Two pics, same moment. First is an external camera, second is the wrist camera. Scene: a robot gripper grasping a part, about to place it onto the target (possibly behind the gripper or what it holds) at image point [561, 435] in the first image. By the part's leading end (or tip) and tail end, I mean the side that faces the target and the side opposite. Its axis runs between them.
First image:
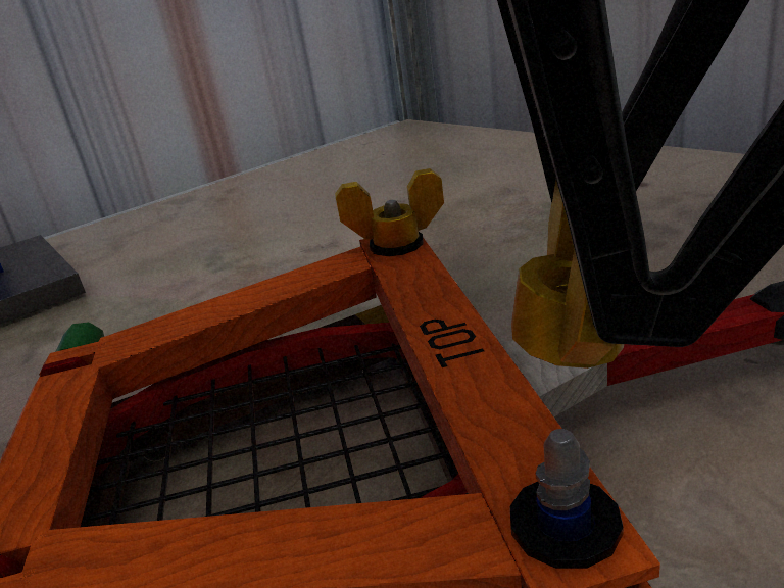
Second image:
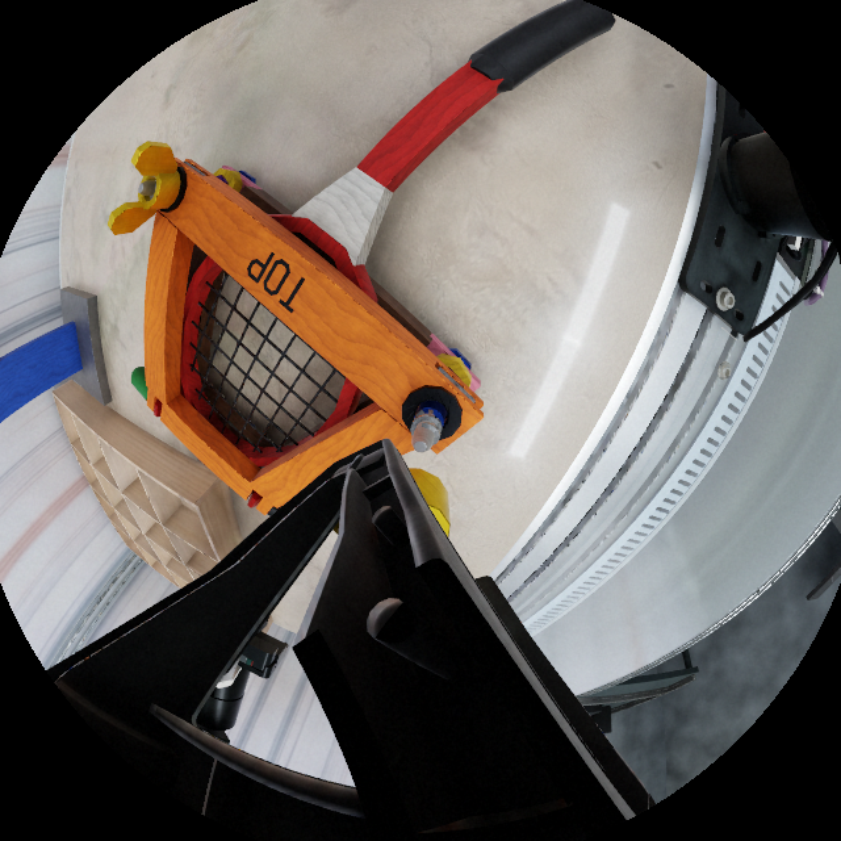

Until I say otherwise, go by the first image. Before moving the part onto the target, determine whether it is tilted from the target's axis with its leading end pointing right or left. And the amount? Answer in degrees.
left, 10°
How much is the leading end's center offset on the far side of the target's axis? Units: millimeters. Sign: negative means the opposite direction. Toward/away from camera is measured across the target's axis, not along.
-0.9
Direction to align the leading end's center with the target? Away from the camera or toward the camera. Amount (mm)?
away, 0.9 mm
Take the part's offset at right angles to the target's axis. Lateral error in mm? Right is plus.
1.6 mm
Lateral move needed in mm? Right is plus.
-1.6 mm
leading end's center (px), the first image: (565,338)
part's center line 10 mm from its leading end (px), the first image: (573,295)
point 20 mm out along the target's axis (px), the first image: (558,361)
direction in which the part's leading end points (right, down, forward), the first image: [-0.03, 0.87, 0.48]
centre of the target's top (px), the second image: (420,447)
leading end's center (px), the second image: (409,497)
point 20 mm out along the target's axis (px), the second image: (408,482)
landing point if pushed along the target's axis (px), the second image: (425,448)
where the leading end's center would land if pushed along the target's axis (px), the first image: (568,438)
